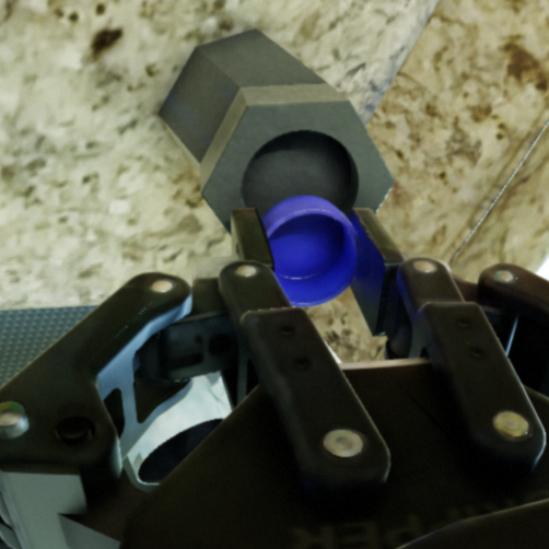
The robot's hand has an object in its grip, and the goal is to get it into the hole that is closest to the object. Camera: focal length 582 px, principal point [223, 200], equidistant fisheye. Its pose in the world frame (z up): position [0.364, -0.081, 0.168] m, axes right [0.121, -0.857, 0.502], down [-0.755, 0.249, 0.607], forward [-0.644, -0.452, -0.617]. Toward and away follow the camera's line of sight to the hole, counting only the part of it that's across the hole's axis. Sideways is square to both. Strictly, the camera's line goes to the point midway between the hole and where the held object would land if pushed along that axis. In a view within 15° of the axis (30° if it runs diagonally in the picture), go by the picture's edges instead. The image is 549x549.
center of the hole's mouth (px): [300, 188]
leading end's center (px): [300, 238]
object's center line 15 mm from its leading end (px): [309, 258]
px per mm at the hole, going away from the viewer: 3.1
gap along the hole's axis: 4 mm
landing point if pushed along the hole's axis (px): [297, 232]
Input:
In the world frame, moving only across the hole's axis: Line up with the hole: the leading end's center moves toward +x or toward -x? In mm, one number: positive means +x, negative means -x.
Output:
13
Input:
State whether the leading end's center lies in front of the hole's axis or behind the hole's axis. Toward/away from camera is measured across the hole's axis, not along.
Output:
behind
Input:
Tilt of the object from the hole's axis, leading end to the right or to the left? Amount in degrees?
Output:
left, 2°
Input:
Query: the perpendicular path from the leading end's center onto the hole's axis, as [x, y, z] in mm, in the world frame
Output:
[13.4, -1.1, -4.9]
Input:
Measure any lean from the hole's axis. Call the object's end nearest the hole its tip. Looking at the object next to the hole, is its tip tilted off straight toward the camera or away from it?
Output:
Its tip is tilted off away from the camera.
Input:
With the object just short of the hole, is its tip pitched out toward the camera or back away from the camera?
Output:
Back away from the camera
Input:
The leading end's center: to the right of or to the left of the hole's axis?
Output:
left
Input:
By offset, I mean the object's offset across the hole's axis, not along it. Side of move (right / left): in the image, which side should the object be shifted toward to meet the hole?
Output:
Right
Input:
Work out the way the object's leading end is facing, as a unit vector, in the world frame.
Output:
[-0.39, -0.46, -0.80]
